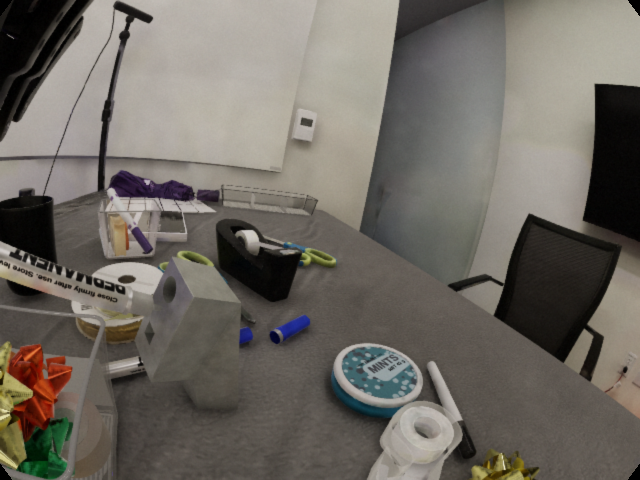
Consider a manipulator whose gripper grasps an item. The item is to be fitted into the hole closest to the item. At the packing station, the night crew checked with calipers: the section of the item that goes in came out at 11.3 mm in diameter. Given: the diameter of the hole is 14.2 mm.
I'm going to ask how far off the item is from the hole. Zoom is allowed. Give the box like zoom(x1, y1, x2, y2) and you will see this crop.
zoom(80, 250, 200, 370)
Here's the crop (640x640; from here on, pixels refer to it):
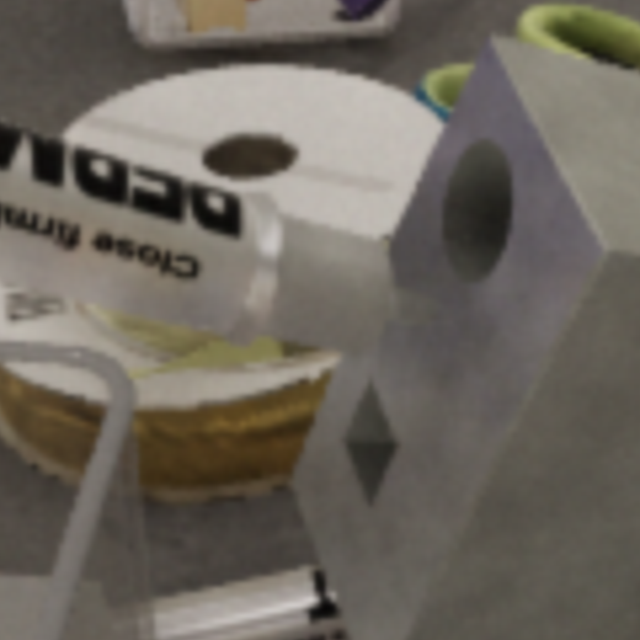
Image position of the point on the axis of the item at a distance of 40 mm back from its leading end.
[61, 218]
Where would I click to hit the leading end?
[435, 312]
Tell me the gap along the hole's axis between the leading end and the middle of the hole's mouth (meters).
0.0019 m
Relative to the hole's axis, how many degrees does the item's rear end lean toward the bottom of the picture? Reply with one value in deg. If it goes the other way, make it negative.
-4
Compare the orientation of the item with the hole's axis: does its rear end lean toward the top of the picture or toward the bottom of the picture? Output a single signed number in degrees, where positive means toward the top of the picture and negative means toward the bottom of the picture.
4
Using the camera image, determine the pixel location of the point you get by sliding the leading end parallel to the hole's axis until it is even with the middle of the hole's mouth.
[451, 314]
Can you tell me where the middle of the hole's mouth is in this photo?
[476, 211]
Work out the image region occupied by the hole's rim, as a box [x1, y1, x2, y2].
[442, 139, 513, 283]
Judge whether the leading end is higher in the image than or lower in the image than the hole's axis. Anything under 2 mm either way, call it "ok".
Lower
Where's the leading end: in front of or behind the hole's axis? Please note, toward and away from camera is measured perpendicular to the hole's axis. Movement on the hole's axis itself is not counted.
Behind
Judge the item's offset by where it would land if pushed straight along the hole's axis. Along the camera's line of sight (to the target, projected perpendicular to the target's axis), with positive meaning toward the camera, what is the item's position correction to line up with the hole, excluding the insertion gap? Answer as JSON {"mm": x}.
{"mm": 3.2}
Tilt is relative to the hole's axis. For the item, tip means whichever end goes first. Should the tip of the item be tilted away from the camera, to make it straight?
No
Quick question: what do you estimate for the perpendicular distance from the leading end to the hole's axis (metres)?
0.0109 m
